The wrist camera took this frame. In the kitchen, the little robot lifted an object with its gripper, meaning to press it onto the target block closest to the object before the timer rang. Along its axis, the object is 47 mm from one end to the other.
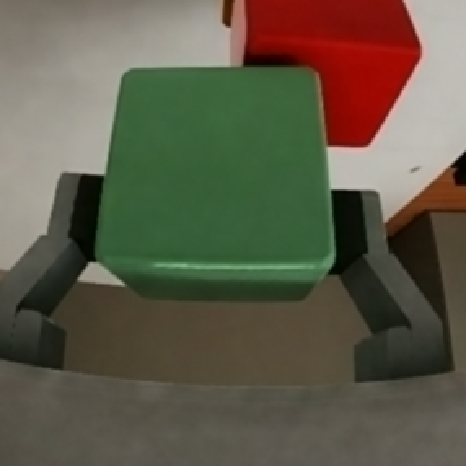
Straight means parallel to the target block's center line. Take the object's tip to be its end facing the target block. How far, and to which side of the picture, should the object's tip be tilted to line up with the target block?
2° to the left
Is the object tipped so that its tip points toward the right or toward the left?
Its tip points toward the right.
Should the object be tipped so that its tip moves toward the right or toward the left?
Its tip should move toward the left.
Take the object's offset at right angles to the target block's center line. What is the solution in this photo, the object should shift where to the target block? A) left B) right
B
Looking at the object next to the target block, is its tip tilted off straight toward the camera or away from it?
Its tip is tilted off toward the camera.
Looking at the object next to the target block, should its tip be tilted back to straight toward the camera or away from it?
Its tip should be tilted back away from the camera.
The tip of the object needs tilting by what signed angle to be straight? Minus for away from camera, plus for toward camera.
-4°
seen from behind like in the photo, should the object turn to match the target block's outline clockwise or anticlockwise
clockwise
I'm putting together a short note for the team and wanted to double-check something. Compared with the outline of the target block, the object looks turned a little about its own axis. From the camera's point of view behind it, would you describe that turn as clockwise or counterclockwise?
Counterclockwise
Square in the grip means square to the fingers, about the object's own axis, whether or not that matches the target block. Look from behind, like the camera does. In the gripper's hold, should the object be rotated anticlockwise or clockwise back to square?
It should be rotated clockwise by 7 degrees.
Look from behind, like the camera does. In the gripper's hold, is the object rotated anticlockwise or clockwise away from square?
It's rotated anticlockwise by 7 degrees.
